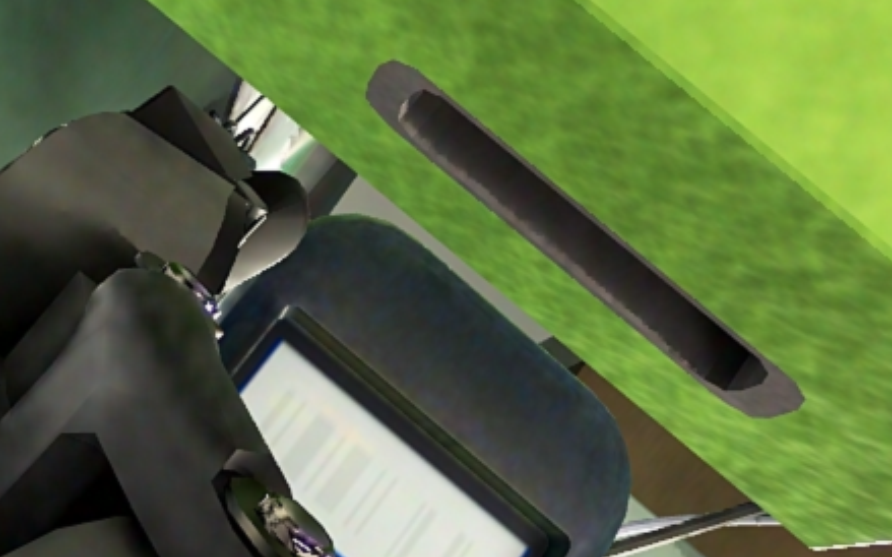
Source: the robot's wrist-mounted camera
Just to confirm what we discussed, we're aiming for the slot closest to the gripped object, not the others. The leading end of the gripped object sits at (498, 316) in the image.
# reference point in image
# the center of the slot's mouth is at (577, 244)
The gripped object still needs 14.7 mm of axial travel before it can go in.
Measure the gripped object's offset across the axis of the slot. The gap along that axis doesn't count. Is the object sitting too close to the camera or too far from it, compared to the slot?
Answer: Too close
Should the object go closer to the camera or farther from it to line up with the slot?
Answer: Farther
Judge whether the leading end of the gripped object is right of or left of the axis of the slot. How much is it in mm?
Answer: Left, 2.4 mm
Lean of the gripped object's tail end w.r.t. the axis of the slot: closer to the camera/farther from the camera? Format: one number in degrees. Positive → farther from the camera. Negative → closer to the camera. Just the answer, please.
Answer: 5
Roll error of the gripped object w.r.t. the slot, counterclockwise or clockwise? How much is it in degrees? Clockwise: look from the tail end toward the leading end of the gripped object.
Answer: Clockwise, 8°
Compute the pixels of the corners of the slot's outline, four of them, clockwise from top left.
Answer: (420, 79), (781, 377), (723, 396), (391, 122)
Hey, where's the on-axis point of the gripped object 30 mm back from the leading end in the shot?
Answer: (345, 518)
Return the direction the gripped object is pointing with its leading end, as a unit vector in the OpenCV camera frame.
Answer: [0.61, -0.75, 0.26]
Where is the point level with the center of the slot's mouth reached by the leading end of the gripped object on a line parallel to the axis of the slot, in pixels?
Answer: (565, 227)
